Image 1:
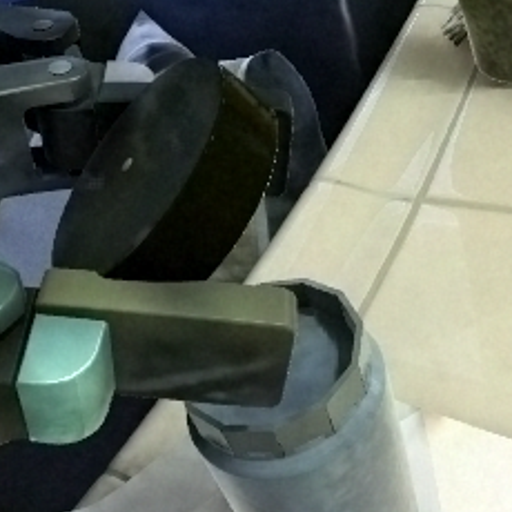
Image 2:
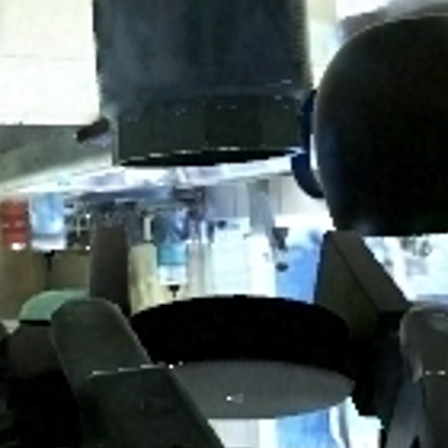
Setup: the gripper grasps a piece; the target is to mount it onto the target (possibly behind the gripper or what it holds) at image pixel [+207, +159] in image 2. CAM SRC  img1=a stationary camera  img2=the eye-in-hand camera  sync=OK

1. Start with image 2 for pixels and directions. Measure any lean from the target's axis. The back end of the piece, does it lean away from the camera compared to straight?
No

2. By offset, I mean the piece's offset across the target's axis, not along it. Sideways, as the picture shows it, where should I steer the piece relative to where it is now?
Further left

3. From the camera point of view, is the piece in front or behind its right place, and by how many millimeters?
In front, 2.6 mm

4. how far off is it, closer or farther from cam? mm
closer, 2.6 mm

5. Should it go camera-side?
No.
